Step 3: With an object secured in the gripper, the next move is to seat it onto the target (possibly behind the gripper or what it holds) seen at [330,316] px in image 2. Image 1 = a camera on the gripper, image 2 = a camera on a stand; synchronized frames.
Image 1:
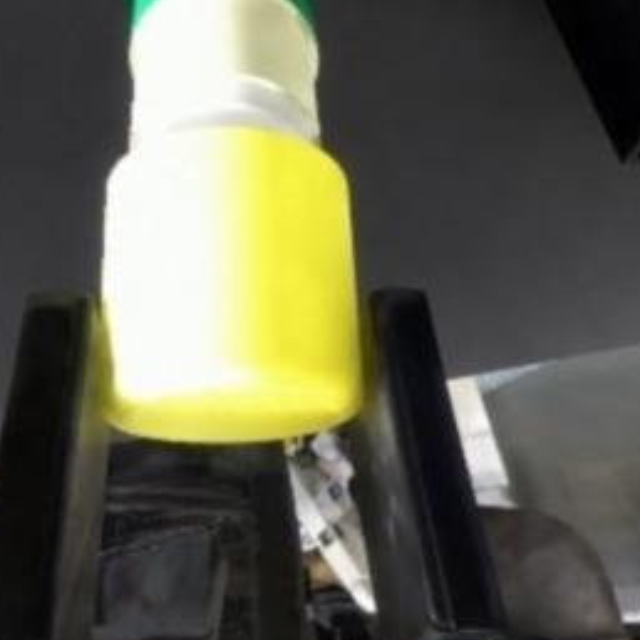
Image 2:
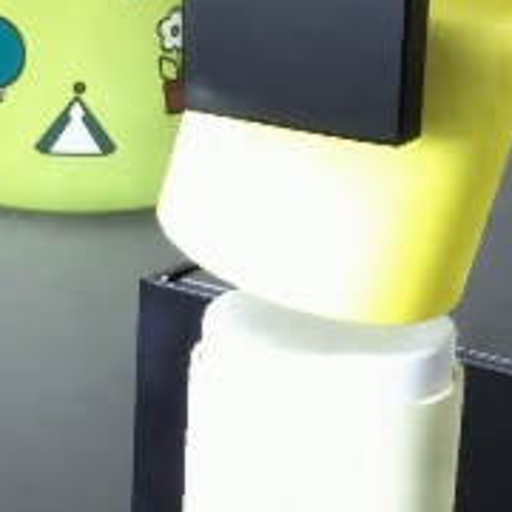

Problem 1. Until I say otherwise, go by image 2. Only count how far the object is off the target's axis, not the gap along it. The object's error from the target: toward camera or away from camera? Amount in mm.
Away from camera, 1.3 mm.
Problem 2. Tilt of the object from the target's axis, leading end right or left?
Left
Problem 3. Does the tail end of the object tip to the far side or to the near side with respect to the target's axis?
Near side
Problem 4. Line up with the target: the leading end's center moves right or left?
Right
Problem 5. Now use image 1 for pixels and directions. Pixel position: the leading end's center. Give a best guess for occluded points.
[229, 197]
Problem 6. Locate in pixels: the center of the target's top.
[226, 178]
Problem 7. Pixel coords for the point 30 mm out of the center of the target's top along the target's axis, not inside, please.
[229, 365]
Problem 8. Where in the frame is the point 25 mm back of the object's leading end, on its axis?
[231, 383]
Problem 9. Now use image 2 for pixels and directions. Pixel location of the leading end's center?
[309, 248]
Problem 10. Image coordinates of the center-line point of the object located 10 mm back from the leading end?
[338, 156]
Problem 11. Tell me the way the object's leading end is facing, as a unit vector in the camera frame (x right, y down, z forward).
[-0.25, 0.87, 0.41]
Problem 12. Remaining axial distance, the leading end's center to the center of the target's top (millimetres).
6.3 mm
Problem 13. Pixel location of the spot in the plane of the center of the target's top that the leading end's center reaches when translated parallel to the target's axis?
[306, 310]
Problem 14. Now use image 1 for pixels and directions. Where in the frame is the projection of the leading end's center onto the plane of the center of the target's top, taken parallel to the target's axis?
[228, 163]
